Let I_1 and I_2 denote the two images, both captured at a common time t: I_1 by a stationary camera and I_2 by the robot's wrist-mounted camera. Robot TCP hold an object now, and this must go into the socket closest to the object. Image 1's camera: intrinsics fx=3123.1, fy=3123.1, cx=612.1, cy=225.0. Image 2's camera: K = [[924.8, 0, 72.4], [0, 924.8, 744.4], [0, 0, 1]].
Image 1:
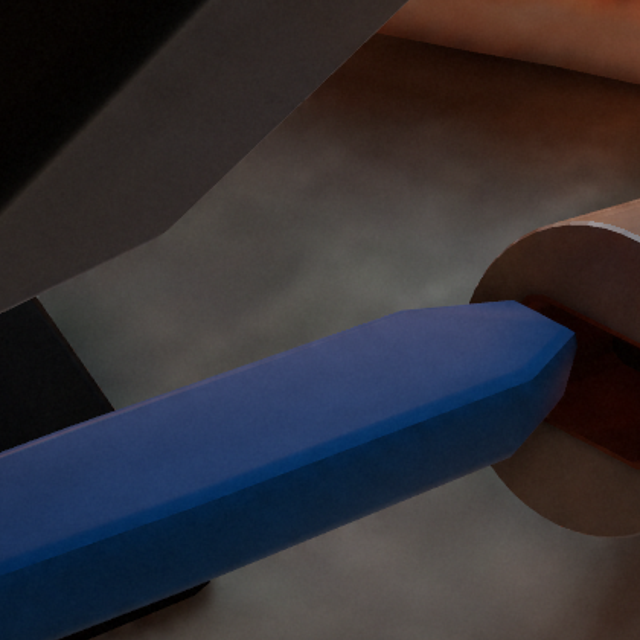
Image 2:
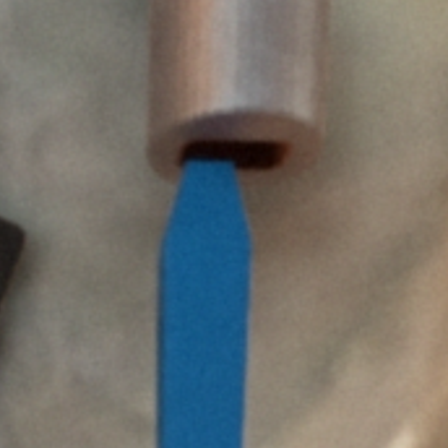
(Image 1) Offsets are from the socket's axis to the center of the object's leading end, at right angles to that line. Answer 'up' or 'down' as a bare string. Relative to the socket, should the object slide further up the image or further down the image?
down
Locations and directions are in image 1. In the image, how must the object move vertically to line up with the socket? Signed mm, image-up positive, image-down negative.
-4.2 mm
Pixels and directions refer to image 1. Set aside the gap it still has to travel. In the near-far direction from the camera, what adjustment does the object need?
Move it nearer the camera.
